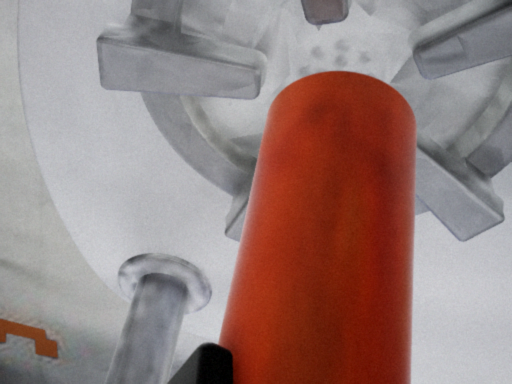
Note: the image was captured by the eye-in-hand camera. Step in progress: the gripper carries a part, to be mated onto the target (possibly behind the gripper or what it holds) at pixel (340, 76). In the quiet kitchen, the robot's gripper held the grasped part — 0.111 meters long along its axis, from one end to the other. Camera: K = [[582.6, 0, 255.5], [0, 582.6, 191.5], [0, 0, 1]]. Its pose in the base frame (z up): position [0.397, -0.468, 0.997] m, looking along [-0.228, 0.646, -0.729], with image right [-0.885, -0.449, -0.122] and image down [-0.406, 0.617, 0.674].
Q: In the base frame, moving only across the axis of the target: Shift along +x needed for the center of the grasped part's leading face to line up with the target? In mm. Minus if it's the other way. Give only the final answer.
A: -5
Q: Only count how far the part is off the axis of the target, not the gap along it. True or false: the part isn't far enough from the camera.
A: True
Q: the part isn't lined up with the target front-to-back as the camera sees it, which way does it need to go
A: back, away from the camera
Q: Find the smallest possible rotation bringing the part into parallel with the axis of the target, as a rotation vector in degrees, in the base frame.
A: [8, 2, 0]
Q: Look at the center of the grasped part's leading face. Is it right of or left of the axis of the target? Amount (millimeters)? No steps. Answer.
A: 0 mm
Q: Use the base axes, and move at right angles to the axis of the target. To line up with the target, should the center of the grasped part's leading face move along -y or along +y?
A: +y
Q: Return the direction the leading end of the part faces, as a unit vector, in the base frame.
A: [0.03, -0.15, -0.99]
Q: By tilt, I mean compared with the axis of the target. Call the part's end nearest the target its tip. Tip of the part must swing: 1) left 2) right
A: 1
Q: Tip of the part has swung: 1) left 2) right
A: 2
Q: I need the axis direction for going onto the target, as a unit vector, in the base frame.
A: [0.00, 0.00, -1.00]
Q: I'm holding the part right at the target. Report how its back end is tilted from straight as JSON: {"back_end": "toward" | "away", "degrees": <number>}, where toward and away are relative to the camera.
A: {"back_end": "away", "degrees": 8}
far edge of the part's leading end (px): [339, 175]
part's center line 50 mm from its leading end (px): [321, 311]
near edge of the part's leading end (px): [341, 67]
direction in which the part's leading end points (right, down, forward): [0.16, -0.77, 0.62]
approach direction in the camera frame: [0.12, -0.67, 0.73]
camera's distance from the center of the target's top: 18.2 cm
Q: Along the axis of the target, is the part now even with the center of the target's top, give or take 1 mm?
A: no
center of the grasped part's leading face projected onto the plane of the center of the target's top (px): [342, 46]
